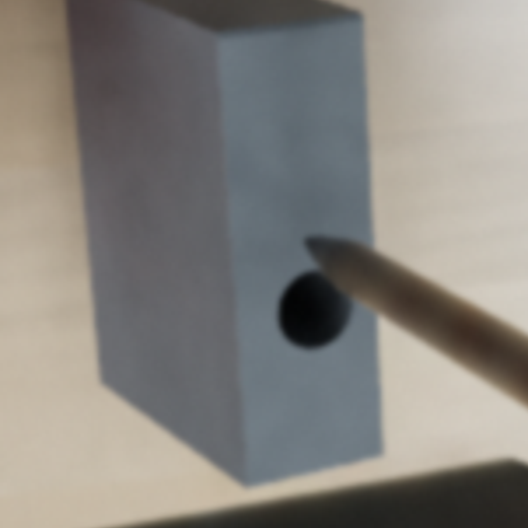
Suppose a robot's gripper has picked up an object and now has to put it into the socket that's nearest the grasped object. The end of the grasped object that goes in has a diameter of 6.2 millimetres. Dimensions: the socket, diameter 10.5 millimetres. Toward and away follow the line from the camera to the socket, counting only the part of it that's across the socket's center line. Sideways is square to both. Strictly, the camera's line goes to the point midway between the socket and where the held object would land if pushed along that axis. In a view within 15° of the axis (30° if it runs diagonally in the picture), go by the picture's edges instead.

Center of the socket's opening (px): [315, 309]
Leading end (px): [310, 242]
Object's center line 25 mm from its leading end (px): [360, 271]
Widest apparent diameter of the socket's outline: 82 px
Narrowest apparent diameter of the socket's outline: 70 px
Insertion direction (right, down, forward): [-0.58, -0.31, 0.75]
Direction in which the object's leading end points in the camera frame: [-0.38, -0.21, 0.90]
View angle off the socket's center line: 31°
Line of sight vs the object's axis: 15°
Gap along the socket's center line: 2 mm
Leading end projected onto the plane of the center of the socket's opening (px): [301, 237]
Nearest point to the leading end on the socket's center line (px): [324, 314]
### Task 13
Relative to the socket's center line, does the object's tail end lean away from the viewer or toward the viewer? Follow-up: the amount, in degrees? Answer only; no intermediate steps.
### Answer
15° toward
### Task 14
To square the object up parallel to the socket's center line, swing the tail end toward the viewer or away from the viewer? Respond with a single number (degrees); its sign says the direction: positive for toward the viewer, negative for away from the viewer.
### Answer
-15
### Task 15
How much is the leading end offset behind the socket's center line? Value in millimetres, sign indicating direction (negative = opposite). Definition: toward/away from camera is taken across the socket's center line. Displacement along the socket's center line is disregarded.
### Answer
-7
